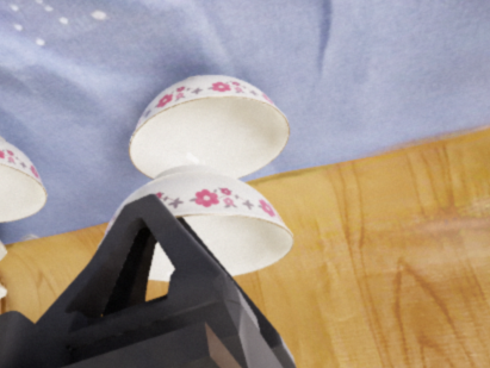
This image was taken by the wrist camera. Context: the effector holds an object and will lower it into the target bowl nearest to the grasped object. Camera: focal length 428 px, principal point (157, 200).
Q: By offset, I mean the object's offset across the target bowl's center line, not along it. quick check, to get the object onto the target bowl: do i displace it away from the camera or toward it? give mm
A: away from the camera, 17 mm

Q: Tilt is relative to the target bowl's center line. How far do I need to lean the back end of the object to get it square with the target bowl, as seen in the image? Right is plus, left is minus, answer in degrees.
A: 2°

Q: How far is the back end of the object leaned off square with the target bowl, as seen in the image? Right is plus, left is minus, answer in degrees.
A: -2°

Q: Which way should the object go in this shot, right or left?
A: It should go right.
